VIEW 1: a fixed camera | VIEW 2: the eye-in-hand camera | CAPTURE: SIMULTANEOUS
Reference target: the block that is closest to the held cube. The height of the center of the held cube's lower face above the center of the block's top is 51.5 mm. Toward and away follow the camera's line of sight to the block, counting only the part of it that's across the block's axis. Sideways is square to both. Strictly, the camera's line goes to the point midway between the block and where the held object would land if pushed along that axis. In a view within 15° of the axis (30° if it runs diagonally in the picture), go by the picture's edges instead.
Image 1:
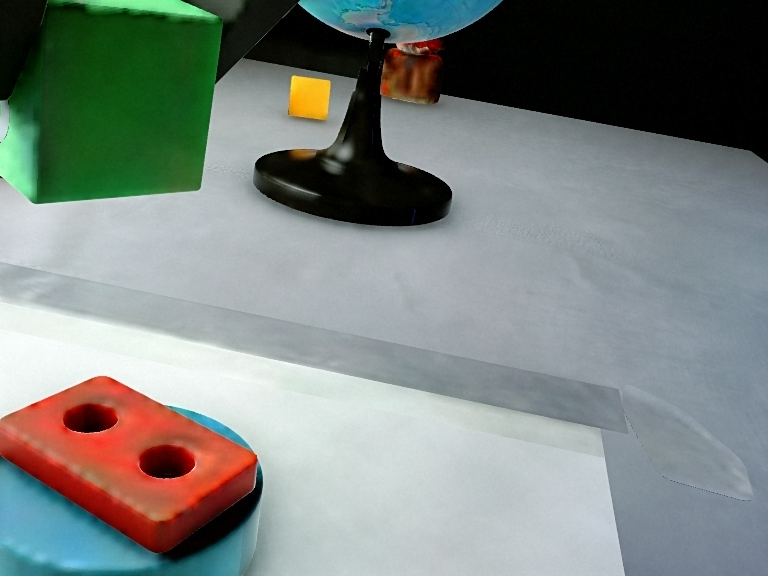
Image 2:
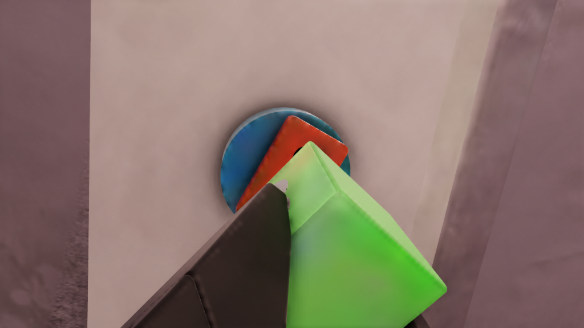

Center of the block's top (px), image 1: [128, 437]
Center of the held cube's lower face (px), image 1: [81, 167]
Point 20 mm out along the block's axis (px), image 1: [132, 341]
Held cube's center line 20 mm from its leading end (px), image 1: [89, 38]
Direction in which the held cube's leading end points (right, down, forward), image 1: [-0.22, 0.88, 0.41]
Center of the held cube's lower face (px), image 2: [309, 219]
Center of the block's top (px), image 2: [292, 182]
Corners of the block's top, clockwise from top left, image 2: [292, 114], [351, 148], [292, 244], [232, 216]
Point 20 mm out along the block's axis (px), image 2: [301, 201]
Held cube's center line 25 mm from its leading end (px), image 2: [332, 291]
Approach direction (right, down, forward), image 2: [-0.15, -0.26, 0.95]
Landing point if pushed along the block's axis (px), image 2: [281, 162]
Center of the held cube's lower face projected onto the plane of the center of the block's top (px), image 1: [77, 443]

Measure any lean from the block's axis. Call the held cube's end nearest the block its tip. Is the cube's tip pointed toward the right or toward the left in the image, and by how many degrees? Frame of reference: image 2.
Toward the right, 4°

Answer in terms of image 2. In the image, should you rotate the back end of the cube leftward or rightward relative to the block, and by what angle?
Rightward, 4°

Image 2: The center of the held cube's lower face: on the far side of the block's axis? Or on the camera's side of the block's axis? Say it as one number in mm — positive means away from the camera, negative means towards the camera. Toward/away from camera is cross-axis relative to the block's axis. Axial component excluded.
-8.9

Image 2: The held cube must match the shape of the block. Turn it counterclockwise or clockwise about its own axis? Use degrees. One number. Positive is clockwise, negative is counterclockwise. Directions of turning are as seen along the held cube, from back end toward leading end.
-13

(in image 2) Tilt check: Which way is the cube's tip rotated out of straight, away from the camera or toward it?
The tip is rotated 2° toward the camera.

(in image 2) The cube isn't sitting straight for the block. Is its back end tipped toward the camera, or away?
Away
